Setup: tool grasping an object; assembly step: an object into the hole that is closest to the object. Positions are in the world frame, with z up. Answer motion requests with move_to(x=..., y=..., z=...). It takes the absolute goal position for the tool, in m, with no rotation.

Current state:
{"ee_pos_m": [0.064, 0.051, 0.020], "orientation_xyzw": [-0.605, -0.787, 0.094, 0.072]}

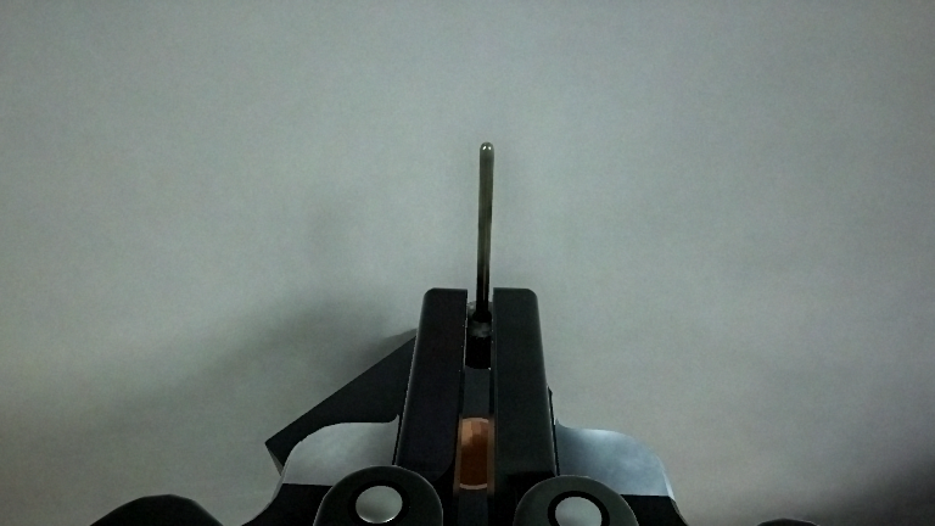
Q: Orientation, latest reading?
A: [-0.605, -0.787, 0.094, 0.072]
